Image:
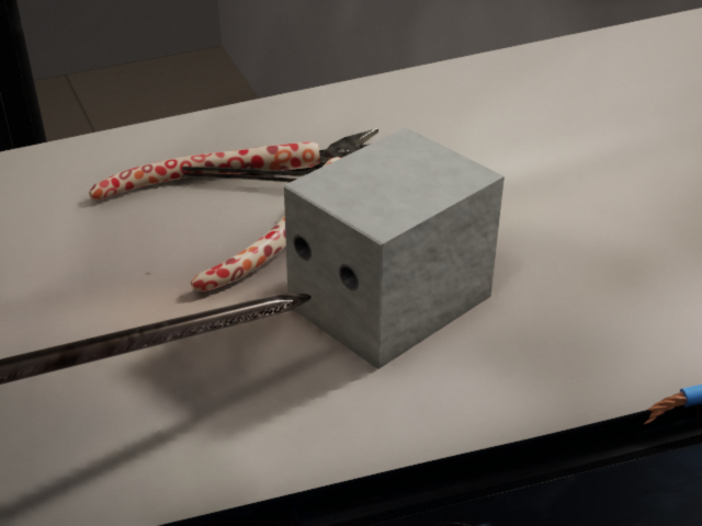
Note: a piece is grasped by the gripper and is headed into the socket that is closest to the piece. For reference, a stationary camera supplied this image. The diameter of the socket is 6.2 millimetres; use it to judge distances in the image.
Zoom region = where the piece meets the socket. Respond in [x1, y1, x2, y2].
[200, 220, 370, 390]
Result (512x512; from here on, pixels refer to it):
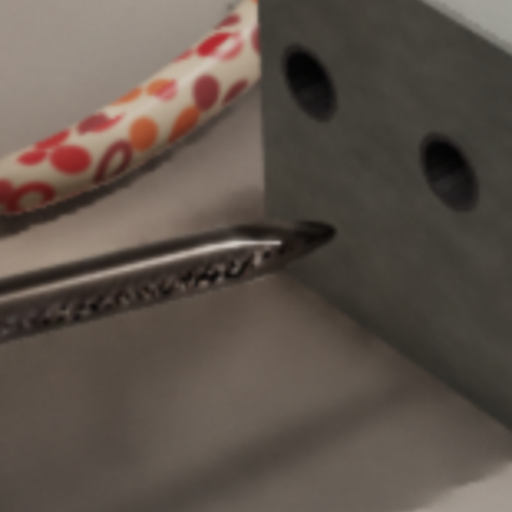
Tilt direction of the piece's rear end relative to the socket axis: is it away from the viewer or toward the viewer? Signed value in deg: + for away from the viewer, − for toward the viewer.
-5
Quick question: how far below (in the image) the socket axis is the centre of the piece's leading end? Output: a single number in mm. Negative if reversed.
-0.6
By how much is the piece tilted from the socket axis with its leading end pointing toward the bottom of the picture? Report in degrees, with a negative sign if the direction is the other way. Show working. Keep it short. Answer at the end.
Leading end at (331, 231)
20 mm back along its center line: (132, 280)
If it were straight, that would be at (145, 336)
The difference has a component of 55.3 px toward the top of the picture
At about 12.47 px/mm, that's 55.3 / 12.47 = 4.4 mm
Its rear end leans asin(4.4 / 20) = 13° that way, so its leading end points toward the bottom of the picture
Answer: 13
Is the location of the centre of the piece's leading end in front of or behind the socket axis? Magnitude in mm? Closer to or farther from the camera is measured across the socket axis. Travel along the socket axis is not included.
Behind, 0.8 mm
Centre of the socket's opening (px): (449, 172)
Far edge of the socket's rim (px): (431, 182)
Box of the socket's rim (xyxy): [424, 140, 473, 205]
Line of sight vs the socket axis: 57 degrees
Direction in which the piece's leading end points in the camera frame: [0.77, -0.18, 0.61]
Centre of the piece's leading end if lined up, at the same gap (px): (339, 234)
